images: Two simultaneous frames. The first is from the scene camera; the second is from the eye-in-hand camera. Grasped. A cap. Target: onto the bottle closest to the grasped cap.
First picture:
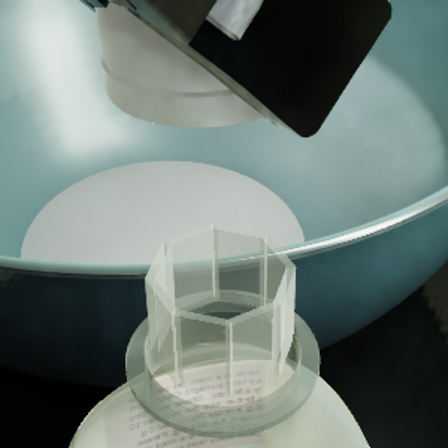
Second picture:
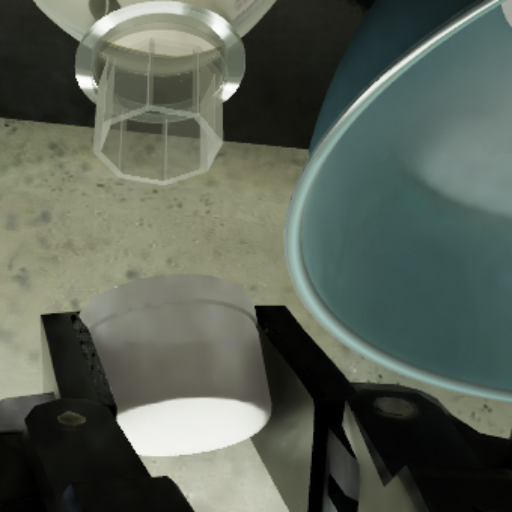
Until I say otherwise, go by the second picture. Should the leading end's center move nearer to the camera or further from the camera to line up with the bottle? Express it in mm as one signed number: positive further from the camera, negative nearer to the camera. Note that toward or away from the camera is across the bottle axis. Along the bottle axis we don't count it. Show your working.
The second picture: leading end at (164,315), bottle at (156,147)
The first picture: leading end at (210,77), bottle at (220,272)
Let g be the gap along the axis, d the offset away from the second picture's camera, and s the offset to the right in the second picture
s ≈ 2.0 mm
In the second picture it looks 28.1 mm out along the axis: 0.79 g + 0.62 d = 28.1
In the first picture it looks -1.0 mm across the axis (right is positive): 0.73 d - 0.68 s = -1.0
Solving: g = 35.2 mm, d = 0.5 mm
Answer: -0.5

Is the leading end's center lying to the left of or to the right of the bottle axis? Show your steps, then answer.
Leading end at (164,315), bottle at (156,147)
Gap along the axis ≈ 35.4 mm
Pushed straight on, it lands at (167,149)
Its miss has a component of 11.1 px to the right
Scale that way ≈ 5.46 px/mm
Offset = 11.1 / 5.46 = 2.0 mm
Answer: right

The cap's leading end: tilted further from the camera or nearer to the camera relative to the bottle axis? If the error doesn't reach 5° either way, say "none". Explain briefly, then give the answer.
Leading end at (164,315)
10 mm back along its center line: (172,370)
If it were straight, that would be at (162,369)
The difference has a component of 1.0 px further from the camera
At about 2.67 px/mm, that's 1.0 / 2.67 = 0.4 mm
Its back end leans asin(0.4 / 10) = 2° that way, so its leading end points nearer to the camera
Answer: none
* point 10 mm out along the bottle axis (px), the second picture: (155,190)
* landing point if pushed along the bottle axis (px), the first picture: (214,264)

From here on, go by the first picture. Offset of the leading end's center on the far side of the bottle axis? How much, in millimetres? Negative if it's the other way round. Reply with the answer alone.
+1.8

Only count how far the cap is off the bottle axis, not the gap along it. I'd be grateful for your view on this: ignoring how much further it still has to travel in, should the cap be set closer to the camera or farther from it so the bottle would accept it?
closer
